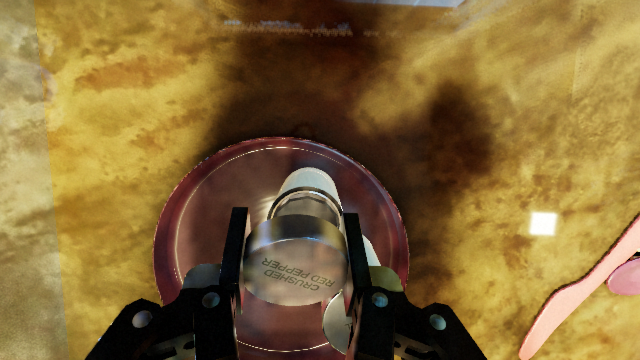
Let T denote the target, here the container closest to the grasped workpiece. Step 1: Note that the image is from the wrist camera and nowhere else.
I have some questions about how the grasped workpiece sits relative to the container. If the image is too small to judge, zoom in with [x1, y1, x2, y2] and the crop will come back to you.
[190, 120, 390, 320]
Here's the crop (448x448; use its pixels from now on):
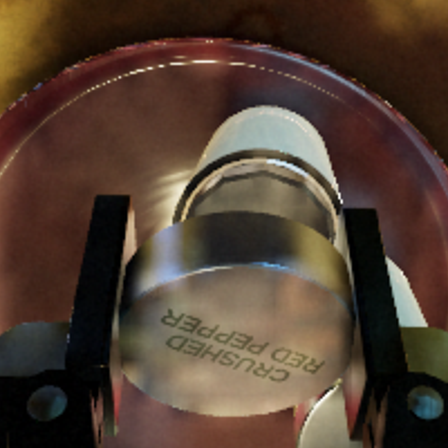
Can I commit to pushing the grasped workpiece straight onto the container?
No. Swing the grasped workpiece's rear end 6 degrees left and 27 degrees to the near side, pivoting on its leading end. Shift the grasped workpiece 3 mm right and 1 mm to the far side. Then slide it straight on.
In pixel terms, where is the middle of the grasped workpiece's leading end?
(237, 293)
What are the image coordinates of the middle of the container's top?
(258, 249)
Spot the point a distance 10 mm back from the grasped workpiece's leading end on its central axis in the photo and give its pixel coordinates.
(237, 337)
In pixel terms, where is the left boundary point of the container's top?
(177, 239)
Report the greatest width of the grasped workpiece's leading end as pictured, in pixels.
231 px
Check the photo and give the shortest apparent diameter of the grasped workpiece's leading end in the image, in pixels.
152 px
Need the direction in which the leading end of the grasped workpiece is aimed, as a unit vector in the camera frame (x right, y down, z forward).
[-0.06, -0.61, 0.79]
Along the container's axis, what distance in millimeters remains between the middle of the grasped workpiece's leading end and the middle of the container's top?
31 mm
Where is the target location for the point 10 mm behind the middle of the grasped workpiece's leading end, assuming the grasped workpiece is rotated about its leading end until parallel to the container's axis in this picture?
(233, 315)
